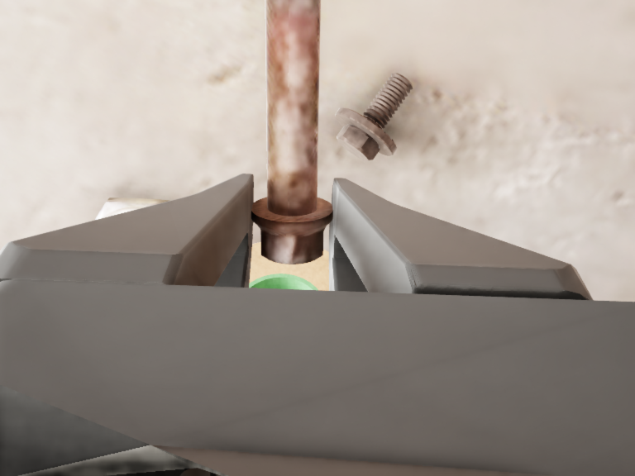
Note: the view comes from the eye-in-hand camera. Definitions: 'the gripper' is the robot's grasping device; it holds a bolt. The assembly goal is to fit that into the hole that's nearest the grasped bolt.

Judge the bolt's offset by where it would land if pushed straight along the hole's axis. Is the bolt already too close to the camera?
Yes
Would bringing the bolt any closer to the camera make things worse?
Yes
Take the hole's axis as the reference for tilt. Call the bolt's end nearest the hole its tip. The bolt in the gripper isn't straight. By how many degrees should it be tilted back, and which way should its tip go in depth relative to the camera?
31°, tip away from the camera
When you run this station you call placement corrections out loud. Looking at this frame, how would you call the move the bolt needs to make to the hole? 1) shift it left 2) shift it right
1
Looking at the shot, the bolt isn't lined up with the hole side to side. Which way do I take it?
Left
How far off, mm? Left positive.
-3 mm
